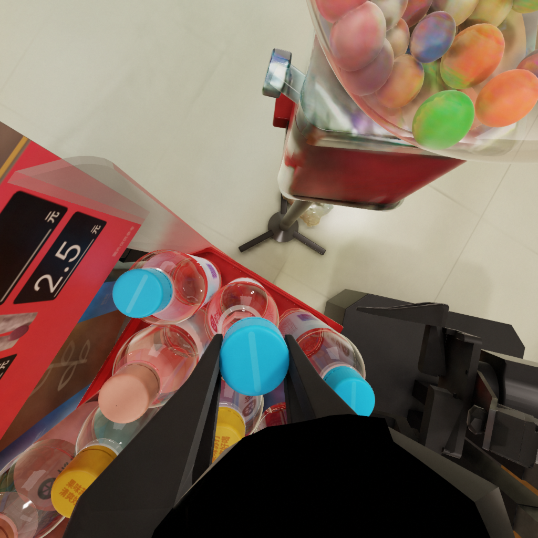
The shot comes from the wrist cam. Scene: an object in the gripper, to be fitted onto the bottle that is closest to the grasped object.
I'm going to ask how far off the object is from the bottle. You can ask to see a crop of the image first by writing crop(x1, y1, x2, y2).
crop(170, 280, 300, 410)
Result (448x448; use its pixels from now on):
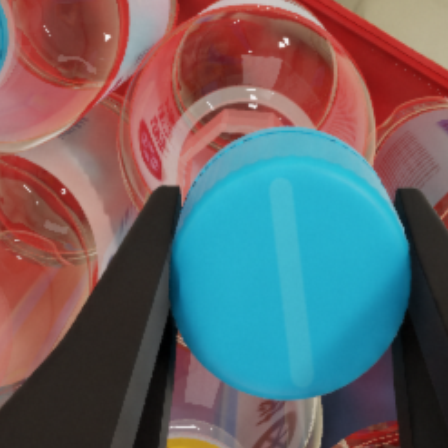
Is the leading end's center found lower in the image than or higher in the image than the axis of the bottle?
Higher
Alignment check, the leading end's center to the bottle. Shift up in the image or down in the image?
Down
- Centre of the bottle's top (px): [241, 189]
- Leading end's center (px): [287, 233]
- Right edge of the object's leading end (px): [393, 231]
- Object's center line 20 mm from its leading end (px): [291, 281]
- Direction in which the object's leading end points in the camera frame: [-0.08, 0.01, 1.00]
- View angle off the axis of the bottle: 13°
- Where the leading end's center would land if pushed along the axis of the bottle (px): [283, 176]
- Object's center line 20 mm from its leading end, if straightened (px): [290, 281]
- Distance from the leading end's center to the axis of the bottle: 7.7 mm
